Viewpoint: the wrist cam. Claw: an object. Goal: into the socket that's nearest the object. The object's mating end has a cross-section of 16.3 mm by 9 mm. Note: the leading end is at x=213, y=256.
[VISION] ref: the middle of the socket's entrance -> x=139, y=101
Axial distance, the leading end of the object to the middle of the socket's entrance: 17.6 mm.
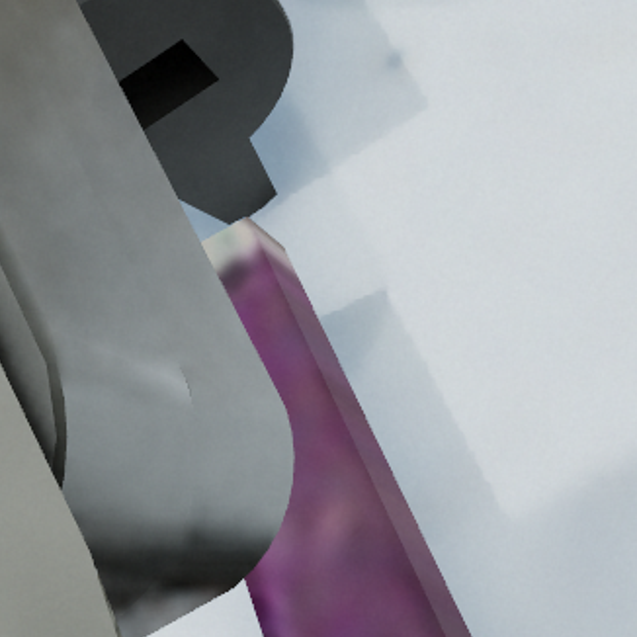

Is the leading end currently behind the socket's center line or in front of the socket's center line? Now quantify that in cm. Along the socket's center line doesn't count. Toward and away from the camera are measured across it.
0.93 cm behind
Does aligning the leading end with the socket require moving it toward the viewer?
Yes
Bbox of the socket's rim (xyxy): [57, 38, 219, 159]
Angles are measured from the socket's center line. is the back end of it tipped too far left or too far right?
left
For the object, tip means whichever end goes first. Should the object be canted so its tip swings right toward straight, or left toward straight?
Left
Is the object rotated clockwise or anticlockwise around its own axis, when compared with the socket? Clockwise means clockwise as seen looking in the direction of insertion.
Anticlockwise
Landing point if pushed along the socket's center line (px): x=159, y=144
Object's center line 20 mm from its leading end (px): x=272, y=404
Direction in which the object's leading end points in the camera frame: [-0.30, -0.76, 0.57]
